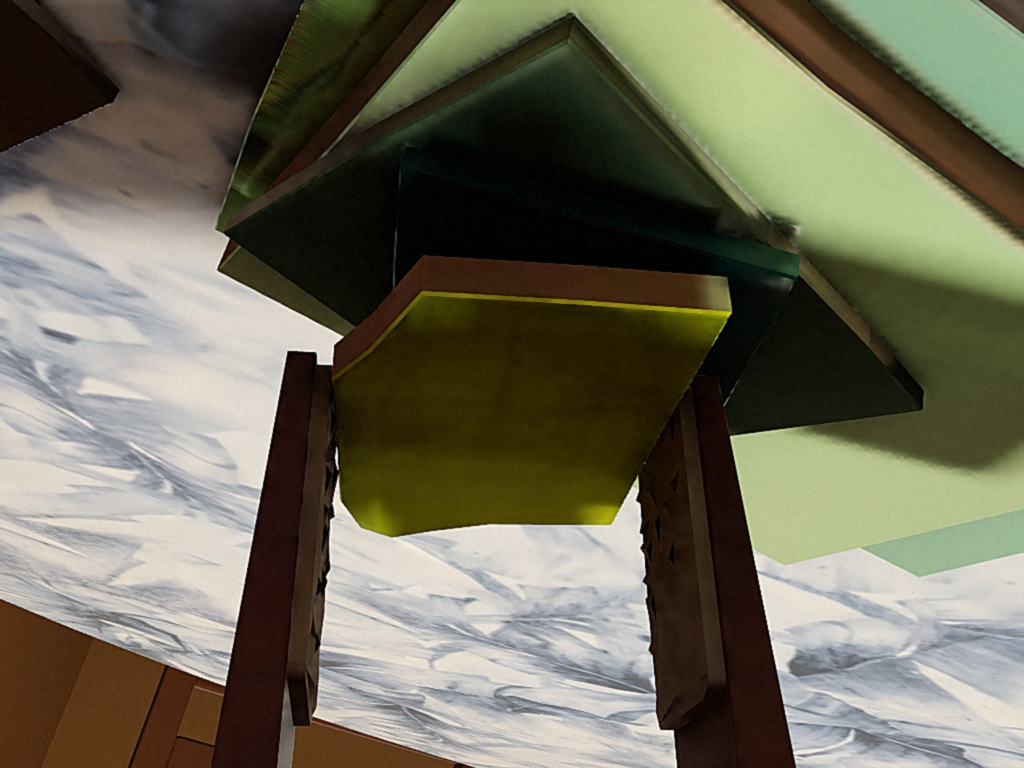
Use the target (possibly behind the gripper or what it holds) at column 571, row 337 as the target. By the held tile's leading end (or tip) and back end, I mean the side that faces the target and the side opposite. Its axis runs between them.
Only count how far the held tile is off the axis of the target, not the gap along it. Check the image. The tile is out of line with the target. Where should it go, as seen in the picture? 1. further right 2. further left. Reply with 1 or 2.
1
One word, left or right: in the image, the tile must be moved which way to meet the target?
right
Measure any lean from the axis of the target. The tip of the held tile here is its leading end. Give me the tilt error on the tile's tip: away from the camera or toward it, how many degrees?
Away from the camera, 3°
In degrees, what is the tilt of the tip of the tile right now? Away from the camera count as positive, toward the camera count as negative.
+3°
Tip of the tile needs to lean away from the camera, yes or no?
No
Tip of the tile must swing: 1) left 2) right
2
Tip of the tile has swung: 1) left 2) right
1
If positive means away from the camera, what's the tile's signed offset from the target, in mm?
+3 mm
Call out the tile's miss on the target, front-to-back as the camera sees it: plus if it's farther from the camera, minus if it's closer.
+3 mm
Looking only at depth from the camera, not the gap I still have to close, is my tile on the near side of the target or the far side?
It's on the far side.
